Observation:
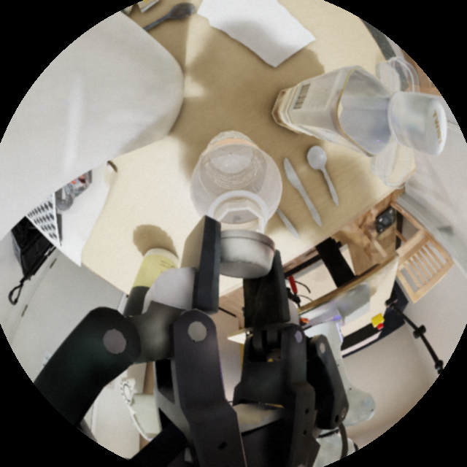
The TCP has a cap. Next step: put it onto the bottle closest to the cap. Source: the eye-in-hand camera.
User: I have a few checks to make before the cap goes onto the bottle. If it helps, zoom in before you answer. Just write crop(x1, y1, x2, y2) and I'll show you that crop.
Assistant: crop(190, 180, 300, 290)
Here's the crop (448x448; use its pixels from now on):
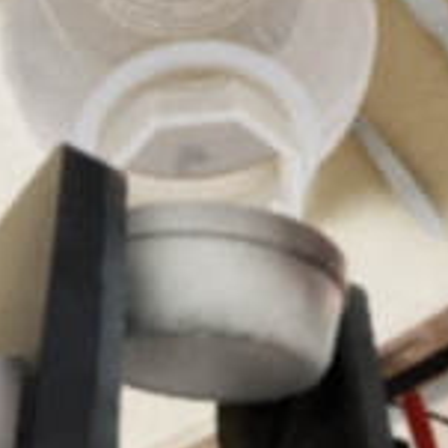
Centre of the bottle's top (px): (204, 200)
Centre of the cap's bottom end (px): (209, 270)
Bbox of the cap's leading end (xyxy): [74, 199, 347, 321]
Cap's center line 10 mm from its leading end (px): (200, 358)
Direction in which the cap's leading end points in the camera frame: [0.11, -0.86, 0.49]
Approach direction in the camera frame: [-0.04, -0.61, 0.79]
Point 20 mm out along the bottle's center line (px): (218, 327)
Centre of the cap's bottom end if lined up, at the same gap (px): (209, 244)
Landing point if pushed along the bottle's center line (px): (204, 226)
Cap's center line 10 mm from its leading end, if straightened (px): (217, 338)
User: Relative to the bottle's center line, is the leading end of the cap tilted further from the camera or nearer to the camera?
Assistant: Nearer
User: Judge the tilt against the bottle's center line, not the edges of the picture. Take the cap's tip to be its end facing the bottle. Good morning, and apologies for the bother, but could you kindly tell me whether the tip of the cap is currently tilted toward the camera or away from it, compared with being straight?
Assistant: Toward
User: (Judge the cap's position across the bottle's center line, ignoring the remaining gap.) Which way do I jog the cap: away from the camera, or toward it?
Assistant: toward
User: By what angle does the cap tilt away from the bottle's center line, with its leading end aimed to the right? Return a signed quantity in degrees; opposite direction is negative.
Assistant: 11
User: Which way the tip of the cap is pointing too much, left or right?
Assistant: It points too much to the right.
